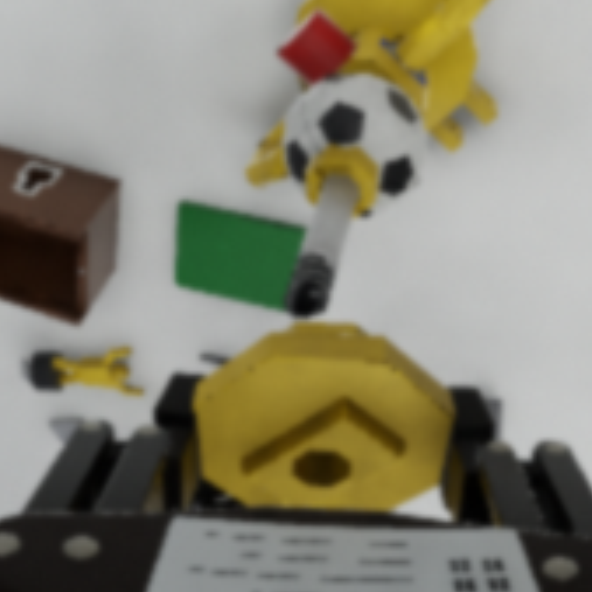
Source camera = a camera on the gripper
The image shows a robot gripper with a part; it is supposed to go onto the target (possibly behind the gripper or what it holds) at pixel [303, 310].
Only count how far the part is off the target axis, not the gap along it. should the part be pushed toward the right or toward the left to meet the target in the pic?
toward the left
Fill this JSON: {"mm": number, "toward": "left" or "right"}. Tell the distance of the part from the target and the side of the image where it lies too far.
{"mm": 8, "toward": "right"}
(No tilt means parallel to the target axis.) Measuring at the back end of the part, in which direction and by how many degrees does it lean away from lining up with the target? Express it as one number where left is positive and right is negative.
-9°
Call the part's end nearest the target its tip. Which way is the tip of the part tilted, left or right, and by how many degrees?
Left, 9 degrees
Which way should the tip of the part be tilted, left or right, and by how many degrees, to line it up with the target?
Right, 9 degrees
